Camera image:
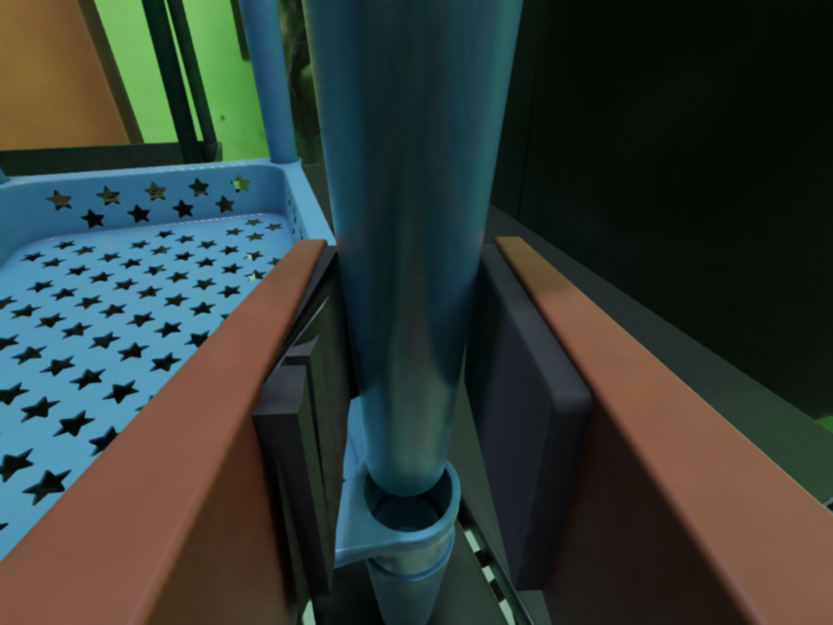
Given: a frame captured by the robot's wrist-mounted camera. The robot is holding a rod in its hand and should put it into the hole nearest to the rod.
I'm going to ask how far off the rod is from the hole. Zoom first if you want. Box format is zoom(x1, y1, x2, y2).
zoom(160, 145, 640, 625)
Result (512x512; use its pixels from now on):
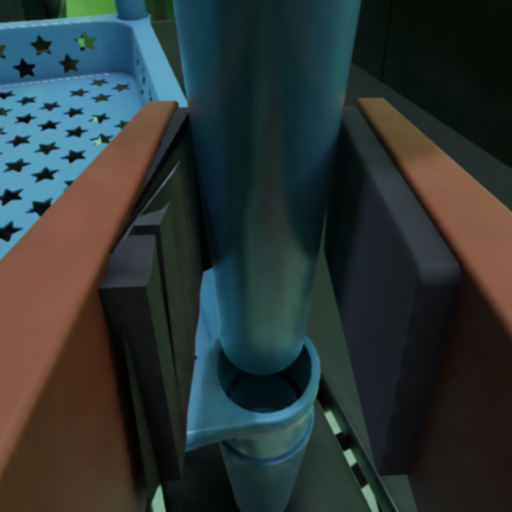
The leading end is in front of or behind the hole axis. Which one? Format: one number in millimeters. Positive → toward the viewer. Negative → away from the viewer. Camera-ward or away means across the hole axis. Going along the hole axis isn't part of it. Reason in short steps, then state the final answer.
Leading end at (262, 336), hole at (264, 364)
Gap along the axis ≈ 2.7 mm
Pushed straight in, it lands at (262, 343)
Its miss has a component of 20.3 px away from the viewer
Scale that way ≈ 4.34 px/mm
Offset = 20.3 / 4.34 = 4.7 mm
Answer: -4.7
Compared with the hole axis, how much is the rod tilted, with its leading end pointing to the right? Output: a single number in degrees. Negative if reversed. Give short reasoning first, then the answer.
Leading end at (262, 336)
50 mm back along its center line: (265, 147)
If it were straight, that would be at (265, 131)
The difference has a component of 0.2 px to the right
At about 7.11 px/mm, that's 0.2 / 7.11 = 0.0 mm
Its top leans asin(0.0 / 50) = 0° that way
Answer: 0
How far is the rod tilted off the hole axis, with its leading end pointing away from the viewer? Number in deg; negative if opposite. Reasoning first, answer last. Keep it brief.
Leading end at (262, 336)
50 mm back along its center line: (265, 147)
If it were straight, that would be at (265, 131)
The difference has a component of 14.3 px toward the viewer
At about 3.7 px/mm, that's 14.3 / 3.7 = 3.9 mm
Its top leans asin(3.9 / 50) = 4° that way, so its leading end points away from the viewer
Answer: 4
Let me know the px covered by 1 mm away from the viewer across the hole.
4.5
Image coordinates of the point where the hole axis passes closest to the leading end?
(264, 356)
